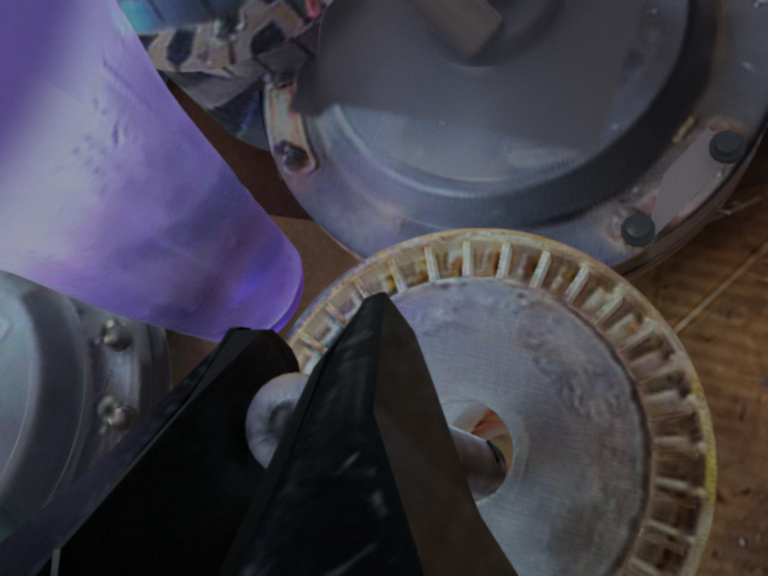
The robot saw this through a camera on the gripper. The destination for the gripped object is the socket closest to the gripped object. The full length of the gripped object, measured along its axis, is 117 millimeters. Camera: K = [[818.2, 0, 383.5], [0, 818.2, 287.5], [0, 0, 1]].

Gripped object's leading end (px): [478, 468]
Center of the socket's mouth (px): [462, 451]
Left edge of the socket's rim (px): [412, 452]
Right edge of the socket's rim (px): [513, 449]
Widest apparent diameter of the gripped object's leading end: 58 px
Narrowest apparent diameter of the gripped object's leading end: 55 px
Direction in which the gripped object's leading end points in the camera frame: [0.29, 0.25, 0.92]
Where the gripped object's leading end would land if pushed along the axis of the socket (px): [489, 471]
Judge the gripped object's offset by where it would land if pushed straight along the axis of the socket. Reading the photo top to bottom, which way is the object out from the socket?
Toward the bottom
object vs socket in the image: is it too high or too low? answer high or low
low
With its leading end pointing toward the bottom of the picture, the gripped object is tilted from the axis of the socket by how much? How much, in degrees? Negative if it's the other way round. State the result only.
-1.0
